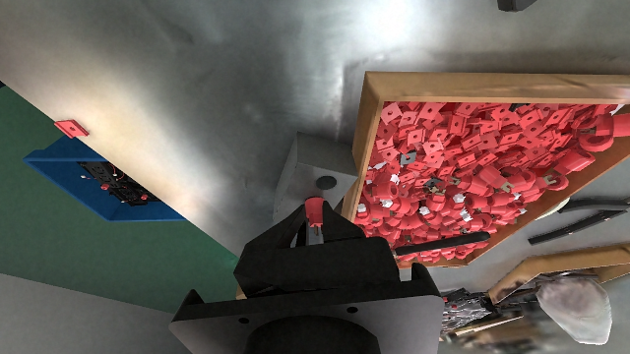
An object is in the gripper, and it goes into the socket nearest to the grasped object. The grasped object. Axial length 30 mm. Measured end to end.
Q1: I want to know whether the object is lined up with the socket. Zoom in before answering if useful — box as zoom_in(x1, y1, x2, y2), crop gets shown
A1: zoom_in(260, 140, 360, 240)
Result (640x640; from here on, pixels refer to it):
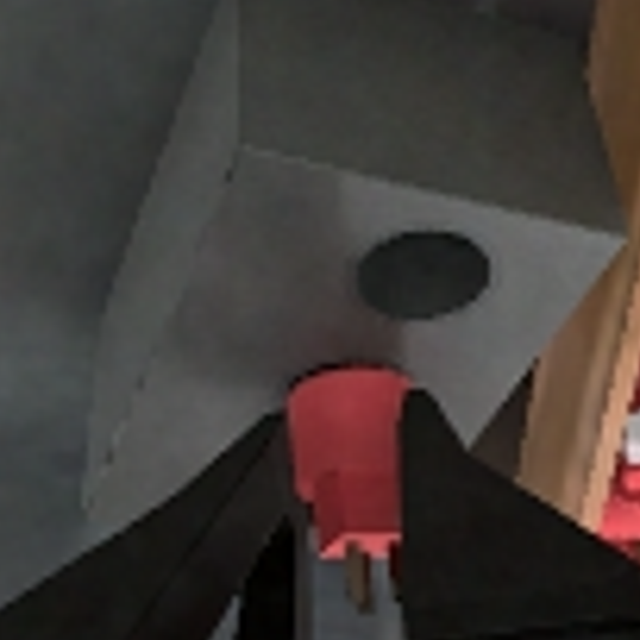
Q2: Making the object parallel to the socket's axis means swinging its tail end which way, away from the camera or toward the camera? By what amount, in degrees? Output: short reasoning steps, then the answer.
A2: If it were straight, the object would be seen about 54° from end-on
It's seen about 69° from end-on
Its tail end leans 69 - 54 = 15° away from the camera, so its leading end points toward the camera
Answer: toward, 15°
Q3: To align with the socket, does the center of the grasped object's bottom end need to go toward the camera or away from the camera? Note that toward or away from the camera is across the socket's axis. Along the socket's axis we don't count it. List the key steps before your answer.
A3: Leading end at (349, 389), socket at (346, 400)
Gap along the axis ≈ 4.1 mm
Pushed straight in, it lands at (348, 365)
Its miss has a component of 34.1 px toward the camera
Scale that way ≈ 4.24 px/mm
Offset = 34.1 / 4.24 = 8.0 mm
Answer: away
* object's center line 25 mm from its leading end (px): (370, 572)
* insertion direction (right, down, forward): [-0.06, -0.73, 0.68]
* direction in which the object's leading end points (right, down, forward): [-0.10, -0.88, 0.46]
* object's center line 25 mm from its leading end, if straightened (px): (361, 553)
